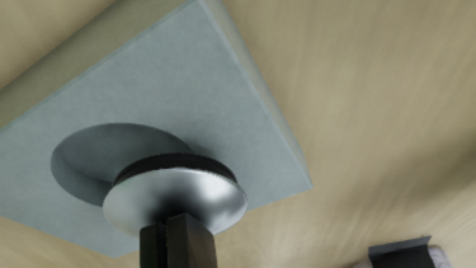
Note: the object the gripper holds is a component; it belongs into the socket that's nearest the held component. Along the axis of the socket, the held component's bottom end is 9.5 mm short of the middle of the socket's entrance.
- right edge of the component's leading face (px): (236, 192)
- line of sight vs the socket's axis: 54°
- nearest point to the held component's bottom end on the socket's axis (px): (128, 195)
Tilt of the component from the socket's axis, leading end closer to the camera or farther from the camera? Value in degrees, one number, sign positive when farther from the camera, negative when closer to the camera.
+1
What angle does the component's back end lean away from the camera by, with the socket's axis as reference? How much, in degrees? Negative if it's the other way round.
-1
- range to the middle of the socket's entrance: 13.2 cm
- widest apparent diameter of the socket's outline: 149 px
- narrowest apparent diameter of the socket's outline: 87 px
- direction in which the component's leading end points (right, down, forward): [-0.08, -0.87, 0.48]
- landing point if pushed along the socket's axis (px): (174, 171)
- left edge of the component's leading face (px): (111, 193)
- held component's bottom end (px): (175, 192)
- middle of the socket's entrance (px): (128, 174)
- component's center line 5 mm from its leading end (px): (176, 204)
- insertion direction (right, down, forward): [-0.10, -0.88, 0.47]
